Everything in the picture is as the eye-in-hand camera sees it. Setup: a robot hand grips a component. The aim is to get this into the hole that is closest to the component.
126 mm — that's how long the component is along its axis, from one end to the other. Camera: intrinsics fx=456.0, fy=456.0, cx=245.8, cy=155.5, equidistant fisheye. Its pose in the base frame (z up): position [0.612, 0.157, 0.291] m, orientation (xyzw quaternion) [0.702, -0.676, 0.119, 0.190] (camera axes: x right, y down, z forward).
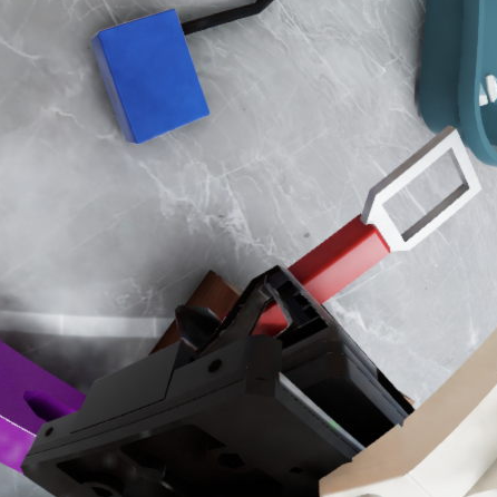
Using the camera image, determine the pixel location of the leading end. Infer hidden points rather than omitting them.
(206, 353)
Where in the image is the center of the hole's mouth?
(67, 419)
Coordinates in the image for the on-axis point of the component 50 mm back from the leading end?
(311, 281)
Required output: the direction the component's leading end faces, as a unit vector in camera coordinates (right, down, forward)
[-0.79, 0.61, 0.05]
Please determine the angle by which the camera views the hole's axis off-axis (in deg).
42°
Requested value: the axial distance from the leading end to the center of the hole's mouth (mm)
88.3 mm
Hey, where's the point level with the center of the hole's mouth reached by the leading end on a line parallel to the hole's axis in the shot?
(74, 430)
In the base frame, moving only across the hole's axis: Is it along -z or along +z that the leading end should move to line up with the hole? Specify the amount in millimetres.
-z, 3.9 mm
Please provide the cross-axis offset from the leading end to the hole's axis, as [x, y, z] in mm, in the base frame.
[4.6, 2.6, -3.9]
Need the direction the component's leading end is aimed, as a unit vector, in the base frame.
[-0.65, 0.69, -0.32]
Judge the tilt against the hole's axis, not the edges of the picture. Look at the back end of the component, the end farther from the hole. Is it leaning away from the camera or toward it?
Away
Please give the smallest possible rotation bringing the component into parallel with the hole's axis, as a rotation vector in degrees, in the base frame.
[-5, -3, 4]
